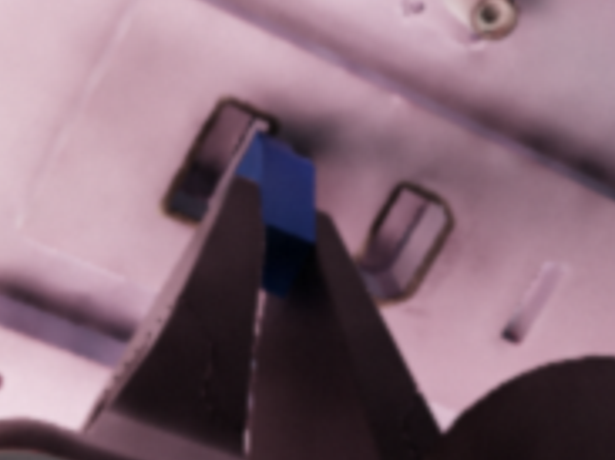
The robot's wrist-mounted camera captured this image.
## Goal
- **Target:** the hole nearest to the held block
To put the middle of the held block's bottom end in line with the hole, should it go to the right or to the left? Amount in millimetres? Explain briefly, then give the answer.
Leading end at (248, 182), hole at (219, 165)
Gap along the axis ≈ 0.8 mm
Pushed straight in, it lands at (247, 180)
Its miss has a component of 23.5 px to the right
Scale that way ≈ 5.95 px/mm
Offset = 23.5 / 5.95 = 3.9 mm
=> left, 3.9 mm
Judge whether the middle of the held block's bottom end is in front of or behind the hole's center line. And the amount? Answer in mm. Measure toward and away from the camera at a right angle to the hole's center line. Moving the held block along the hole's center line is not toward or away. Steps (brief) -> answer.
Leading end at (248, 182), hole at (219, 165)
Gap along the axis ≈ 0.8 mm
Pushed straight in, it lands at (247, 180)
Its miss has a component of 22.2 px away from the viewer
Scale that way ≈ 5.41 px/mm
Offset = 22.2 / 5.41 = 4.1 mm
=> behind, 4.1 mm
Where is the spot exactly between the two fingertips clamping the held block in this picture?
(258, 211)
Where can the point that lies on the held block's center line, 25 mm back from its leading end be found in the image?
(272, 256)
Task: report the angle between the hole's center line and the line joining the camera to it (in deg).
26°
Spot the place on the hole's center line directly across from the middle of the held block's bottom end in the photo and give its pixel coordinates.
(219, 167)
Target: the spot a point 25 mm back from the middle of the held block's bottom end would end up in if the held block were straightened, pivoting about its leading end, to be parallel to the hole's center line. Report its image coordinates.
(271, 258)
